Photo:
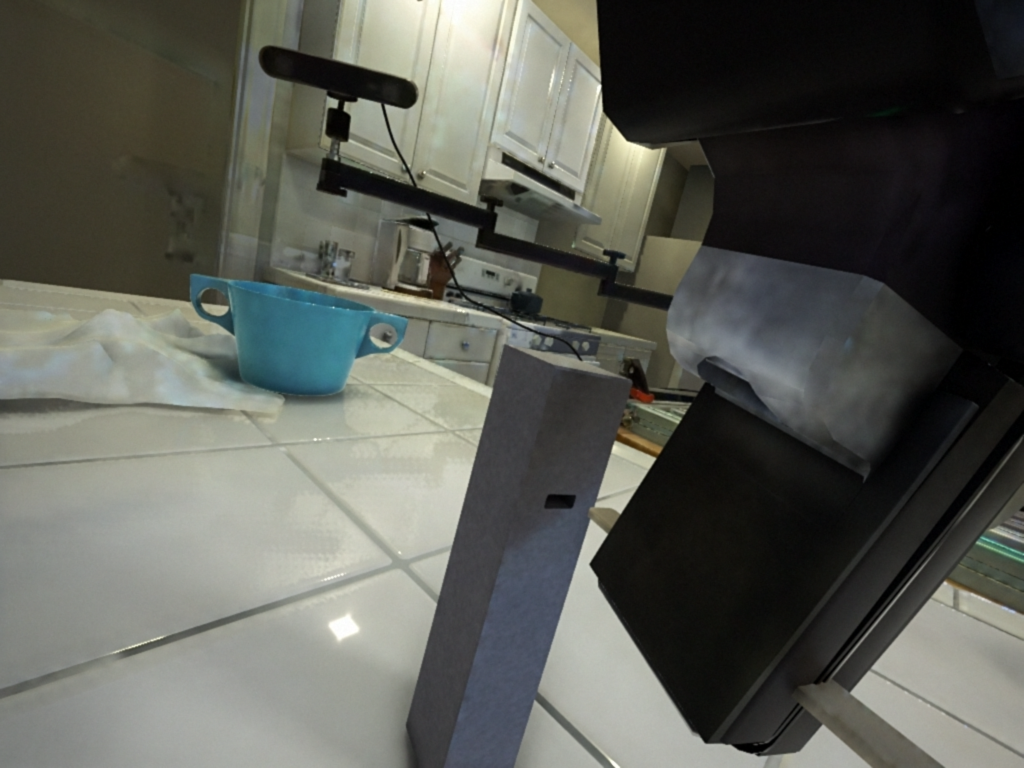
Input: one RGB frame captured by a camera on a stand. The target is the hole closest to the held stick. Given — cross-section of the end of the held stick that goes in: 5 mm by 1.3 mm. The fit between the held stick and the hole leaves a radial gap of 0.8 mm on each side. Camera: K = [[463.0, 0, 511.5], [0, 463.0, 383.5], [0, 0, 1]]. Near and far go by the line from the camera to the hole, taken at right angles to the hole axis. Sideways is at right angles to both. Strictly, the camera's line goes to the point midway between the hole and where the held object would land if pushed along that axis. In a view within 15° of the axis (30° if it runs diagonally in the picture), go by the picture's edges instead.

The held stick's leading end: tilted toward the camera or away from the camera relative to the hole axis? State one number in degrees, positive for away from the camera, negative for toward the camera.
+6.3
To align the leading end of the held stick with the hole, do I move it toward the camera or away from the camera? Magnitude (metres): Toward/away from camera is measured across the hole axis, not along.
away, 0.0051 m
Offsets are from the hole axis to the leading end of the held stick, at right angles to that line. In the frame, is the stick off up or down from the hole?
up
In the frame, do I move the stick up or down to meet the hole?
down
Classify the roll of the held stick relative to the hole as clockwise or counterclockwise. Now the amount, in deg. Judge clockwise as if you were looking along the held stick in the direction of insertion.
counterclockwise, 1.8 degrees
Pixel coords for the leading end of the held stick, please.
(599, 511)
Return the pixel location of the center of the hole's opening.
(560, 501)
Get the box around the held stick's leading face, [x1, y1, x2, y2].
[584, 507, 613, 515]
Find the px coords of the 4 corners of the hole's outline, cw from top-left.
(547, 494), (576, 494), (572, 508), (543, 508)
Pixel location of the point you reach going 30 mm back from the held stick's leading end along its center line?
(784, 662)
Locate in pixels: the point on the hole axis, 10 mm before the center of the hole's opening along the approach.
(595, 532)
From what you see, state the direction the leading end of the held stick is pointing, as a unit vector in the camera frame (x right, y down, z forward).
[-0.39, -0.21, 0.90]
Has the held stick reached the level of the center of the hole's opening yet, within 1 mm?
no
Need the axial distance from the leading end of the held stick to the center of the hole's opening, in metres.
0.0125 m
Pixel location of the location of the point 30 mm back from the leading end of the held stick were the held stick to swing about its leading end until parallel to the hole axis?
(799, 670)
